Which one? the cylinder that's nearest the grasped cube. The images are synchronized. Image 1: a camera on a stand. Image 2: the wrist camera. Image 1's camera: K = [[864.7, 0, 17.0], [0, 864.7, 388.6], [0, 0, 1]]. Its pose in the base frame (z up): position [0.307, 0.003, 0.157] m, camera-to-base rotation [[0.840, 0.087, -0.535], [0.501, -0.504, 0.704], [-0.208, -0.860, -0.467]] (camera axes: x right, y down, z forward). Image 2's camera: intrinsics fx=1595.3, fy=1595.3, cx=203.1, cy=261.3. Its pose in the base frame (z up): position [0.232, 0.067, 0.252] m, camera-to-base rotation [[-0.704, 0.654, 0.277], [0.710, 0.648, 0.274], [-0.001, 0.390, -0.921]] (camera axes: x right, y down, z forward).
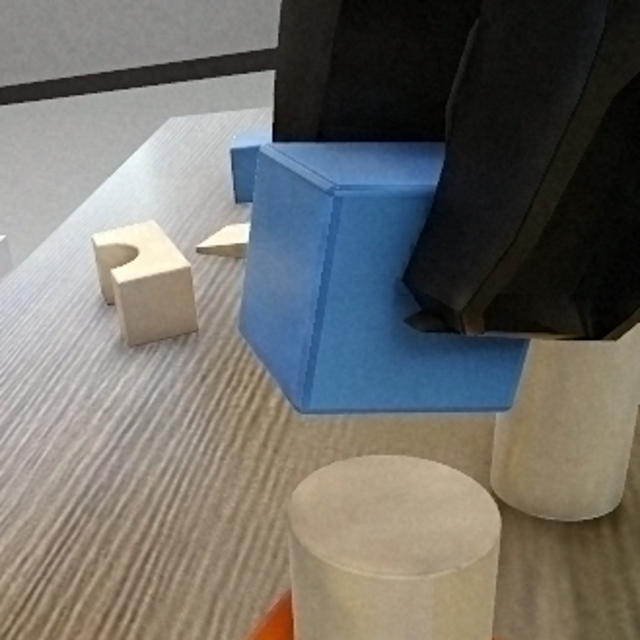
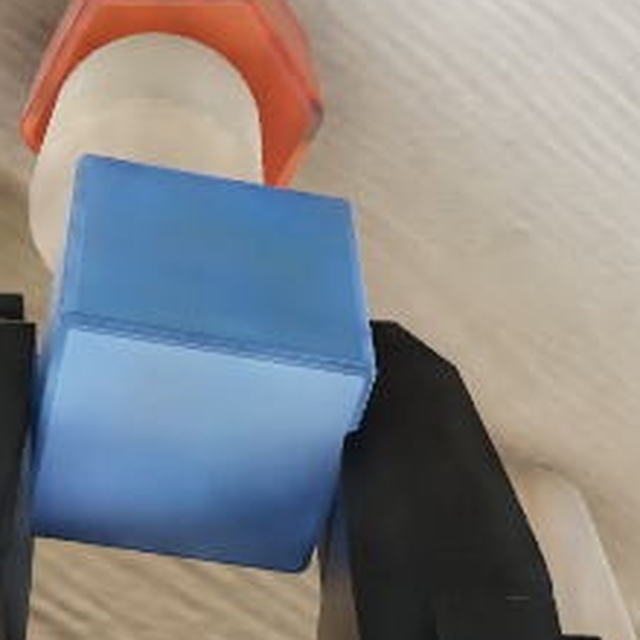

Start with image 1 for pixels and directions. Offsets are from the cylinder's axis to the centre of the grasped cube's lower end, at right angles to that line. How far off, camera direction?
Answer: 4.5 mm too far from the camera.

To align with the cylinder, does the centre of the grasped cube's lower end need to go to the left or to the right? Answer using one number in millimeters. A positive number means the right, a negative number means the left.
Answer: +3.5

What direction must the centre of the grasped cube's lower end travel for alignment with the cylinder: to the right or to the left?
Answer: Right

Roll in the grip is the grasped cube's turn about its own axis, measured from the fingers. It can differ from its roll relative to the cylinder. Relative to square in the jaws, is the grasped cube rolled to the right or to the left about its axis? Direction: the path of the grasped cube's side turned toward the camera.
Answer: Left

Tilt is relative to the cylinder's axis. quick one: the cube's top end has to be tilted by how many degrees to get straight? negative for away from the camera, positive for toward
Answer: +7°

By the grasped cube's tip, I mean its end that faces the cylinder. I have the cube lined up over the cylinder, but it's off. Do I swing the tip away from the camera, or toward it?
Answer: Away from the camera.

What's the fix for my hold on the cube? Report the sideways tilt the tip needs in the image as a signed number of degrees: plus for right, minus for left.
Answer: 10°

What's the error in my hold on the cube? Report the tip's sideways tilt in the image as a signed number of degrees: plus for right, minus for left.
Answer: -10°
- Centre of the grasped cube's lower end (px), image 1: [360, 368]
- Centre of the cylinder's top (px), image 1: [389, 508]
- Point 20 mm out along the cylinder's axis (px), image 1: [388, 391]
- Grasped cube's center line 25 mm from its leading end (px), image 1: [393, 190]
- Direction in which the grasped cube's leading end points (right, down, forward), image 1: [0.00, 0.90, 0.43]
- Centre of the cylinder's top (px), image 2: [146, 212]
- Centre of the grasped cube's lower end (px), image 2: [191, 278]
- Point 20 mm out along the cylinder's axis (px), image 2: [140, 278]
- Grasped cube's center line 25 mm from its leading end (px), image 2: [190, 431]
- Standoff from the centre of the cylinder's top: 21.2 mm
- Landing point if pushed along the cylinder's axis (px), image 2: [192, 208]
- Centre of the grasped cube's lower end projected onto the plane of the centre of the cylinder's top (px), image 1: [363, 489]

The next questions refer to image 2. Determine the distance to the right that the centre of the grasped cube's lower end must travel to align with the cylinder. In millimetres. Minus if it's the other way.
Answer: -5.6

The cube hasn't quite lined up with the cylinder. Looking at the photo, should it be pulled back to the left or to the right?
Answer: It should be pulled back to the left.
